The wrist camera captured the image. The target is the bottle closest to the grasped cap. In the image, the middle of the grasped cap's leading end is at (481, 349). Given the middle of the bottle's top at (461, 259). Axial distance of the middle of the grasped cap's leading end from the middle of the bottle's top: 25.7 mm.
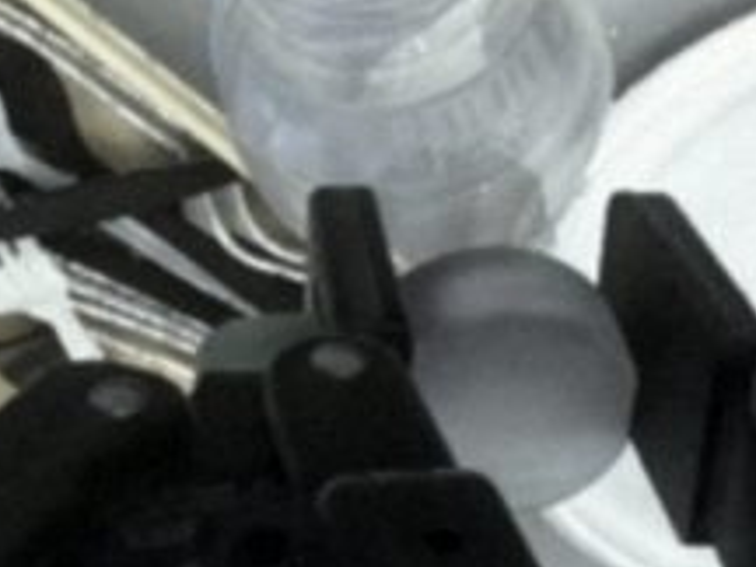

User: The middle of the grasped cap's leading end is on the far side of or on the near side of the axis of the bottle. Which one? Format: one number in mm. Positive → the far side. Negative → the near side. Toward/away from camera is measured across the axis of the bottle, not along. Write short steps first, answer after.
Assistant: Leading end at (481, 349), bottle at (461, 259)
Gap along the axis ≈ 25.7 mm
Pushed straight on, it lands at (446, 222)
Its miss has a component of 39.4 px to the near side
Scale that way ≈ 6.39 px/mm
Offset = 39.4 / 6.39 = 6.2 mm
=> -6.2
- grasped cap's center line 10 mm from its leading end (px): (498, 408)
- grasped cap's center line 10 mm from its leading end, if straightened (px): (498, 407)
